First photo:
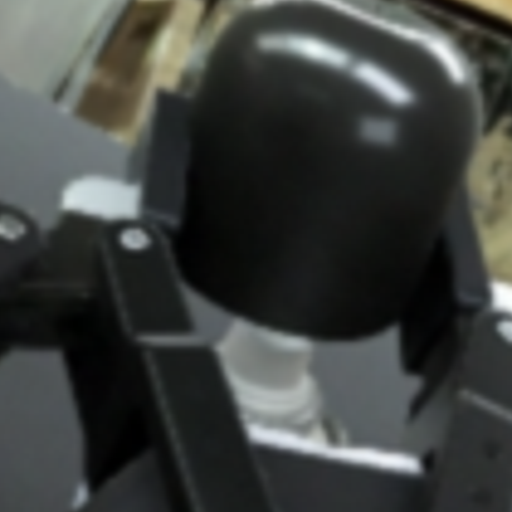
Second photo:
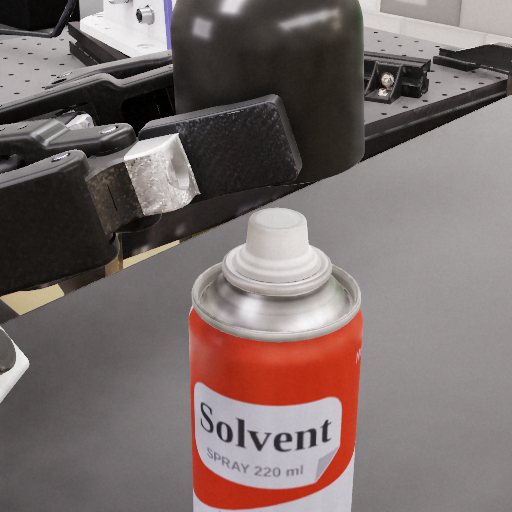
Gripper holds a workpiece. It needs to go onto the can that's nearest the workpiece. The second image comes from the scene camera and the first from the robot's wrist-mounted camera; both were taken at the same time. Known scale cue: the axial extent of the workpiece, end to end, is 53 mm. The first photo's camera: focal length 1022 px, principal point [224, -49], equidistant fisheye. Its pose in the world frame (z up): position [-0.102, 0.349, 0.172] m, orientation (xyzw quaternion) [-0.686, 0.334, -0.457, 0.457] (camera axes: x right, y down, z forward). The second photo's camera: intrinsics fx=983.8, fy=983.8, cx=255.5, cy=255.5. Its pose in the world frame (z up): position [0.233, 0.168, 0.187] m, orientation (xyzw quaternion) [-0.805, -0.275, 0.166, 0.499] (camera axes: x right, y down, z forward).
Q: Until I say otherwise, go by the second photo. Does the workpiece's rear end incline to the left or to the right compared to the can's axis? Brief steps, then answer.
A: Bottom at [271, 152]
30 mm back along its center line: [267, 47]
If it were straight, that would be at [273, 48]
The difference has a component of 5.6 px to the left
At about 3.69 px/mm, that's 5.6 / 3.69 = 1.5 mm
Its rear end leans asin(1.5 / 30) = 3° that way, so its bottom points to the right
So: left

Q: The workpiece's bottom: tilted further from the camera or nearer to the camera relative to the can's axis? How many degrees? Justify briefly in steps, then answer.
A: Bottom at [271, 152]
30 mm back along its center line: [267, 47]
If it were straight, that would be at [273, 48]
The difference has a component of 0.3 px further from the camera
At about 0.95 px/mm, that's 0.3 / 0.95 = 0.3 mm
Its rear end leans asin(0.3 / 30) = 1° that way, so its bottom points nearer to the camera
So: 1° nearer

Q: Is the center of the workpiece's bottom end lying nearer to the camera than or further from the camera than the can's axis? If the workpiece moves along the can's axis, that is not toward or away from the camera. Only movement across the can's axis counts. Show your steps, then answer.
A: The second photo: bottom at [271, 152], can at [277, 218]
The first photo: bottom at [277, 258], can at [276, 329]
Let g be the gap along the axis, d the offset away from the second photo's camera, and s the offset to the right in the second photo
s ≈ -2.1 mm
In the second photo it looks 18.7 mm out along the axis: 0.91 g + 0.41 d = 18.7
In the first photo it looks -5.2 mm across the axis (right is positive): -0.88 d - 0.47 s = -5.2
Solving: g = 17.4 mm, d = 7.0 mm
So: further

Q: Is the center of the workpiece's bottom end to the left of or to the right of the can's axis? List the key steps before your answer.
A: Bottom at [271, 152], can at [277, 218]
Gap along the axis ≈ 17.4 mm
Pushed straight on, it lands at [270, 208]
Its miss has a component of 7.4 px to the left
Scale that way ≈ 3.46 px/mm
Offset = 7.4 / 3.46 = 2.1 mm
So: left
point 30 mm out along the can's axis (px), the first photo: [329, 203]
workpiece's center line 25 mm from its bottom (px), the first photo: [323, 147]
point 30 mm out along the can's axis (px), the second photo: [279, 117]
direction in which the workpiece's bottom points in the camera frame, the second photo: [0.04, 0.90, 0.44]
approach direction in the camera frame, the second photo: [-0.01, 0.89, 0.45]
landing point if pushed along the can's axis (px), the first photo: [247, 330]

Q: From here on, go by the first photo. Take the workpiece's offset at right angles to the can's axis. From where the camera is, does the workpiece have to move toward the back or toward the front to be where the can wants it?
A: back

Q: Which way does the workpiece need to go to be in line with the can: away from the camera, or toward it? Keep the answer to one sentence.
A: It needs to go away from the camera.
